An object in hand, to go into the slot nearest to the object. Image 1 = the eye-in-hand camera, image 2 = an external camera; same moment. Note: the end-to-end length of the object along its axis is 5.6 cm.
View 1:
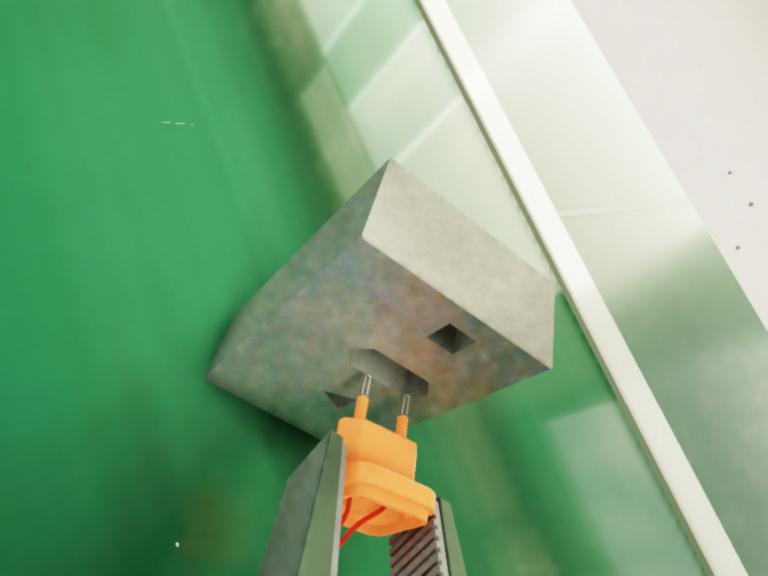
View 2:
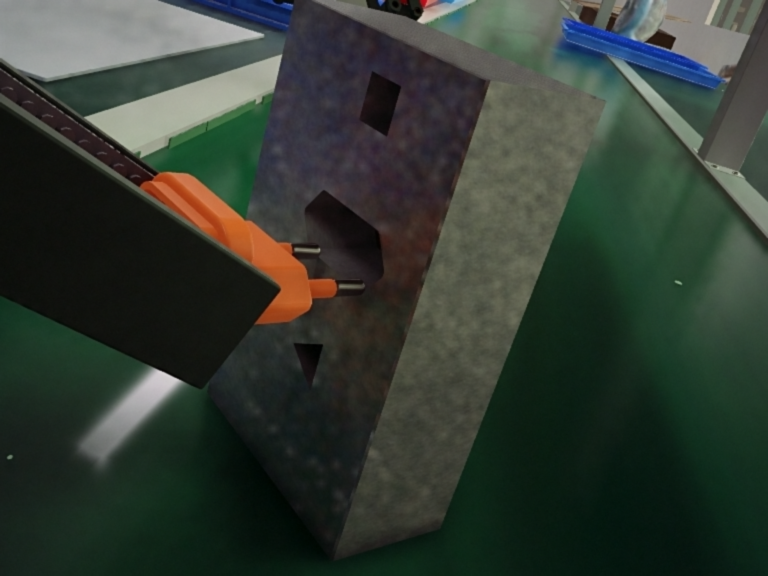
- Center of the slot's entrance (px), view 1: [389, 373]
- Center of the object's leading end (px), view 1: [386, 385]
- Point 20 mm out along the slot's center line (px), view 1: [375, 424]
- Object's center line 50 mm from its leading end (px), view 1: [365, 530]
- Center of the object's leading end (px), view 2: [338, 268]
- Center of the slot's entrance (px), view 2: [341, 240]
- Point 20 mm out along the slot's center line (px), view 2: [267, 240]
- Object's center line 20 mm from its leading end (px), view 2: [268, 269]
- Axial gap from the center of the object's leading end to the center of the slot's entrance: 1.3 mm
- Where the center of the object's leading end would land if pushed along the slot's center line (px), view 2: [343, 268]
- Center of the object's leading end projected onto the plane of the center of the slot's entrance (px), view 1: [387, 382]

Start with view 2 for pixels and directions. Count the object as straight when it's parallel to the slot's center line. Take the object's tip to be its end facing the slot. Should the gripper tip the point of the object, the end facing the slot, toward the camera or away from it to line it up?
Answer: Toward the camera

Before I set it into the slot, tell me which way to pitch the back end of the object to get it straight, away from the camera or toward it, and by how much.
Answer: Away from the camera by 5°

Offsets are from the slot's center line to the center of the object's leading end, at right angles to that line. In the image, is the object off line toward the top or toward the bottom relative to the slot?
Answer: Toward the bottom

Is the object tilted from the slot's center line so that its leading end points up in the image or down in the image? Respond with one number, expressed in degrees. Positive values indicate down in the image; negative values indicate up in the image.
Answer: 0

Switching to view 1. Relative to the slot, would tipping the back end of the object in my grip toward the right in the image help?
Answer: No

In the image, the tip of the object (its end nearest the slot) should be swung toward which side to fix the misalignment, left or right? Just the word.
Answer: right
